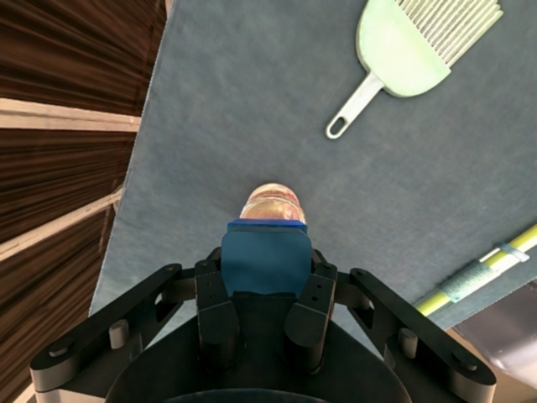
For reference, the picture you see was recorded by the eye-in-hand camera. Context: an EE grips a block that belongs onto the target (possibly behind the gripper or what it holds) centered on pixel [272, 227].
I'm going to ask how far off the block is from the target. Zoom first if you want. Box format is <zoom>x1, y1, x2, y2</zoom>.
<zoom>170, 140, 380, 350</zoom>
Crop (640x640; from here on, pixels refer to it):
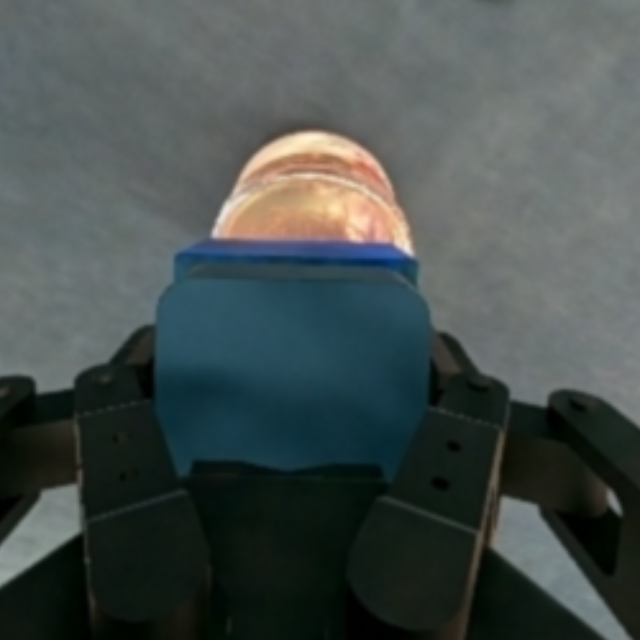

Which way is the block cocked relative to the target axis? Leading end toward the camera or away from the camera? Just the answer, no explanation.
away

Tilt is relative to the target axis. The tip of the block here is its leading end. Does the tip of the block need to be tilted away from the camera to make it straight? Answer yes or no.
no

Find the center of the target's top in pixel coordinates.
(310, 266)

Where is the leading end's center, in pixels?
(296, 335)

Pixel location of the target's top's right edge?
(414, 272)

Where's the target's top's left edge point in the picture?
(208, 260)

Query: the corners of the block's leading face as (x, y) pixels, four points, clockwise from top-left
(203, 237), (394, 242), (389, 433), (199, 427)

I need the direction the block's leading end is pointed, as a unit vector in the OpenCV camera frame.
[0.02, 0.00, 1.00]

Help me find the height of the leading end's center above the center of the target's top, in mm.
42 mm

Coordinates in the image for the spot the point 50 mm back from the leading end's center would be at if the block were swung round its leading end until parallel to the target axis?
(286, 474)

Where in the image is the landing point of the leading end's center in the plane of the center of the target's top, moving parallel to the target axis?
(301, 268)
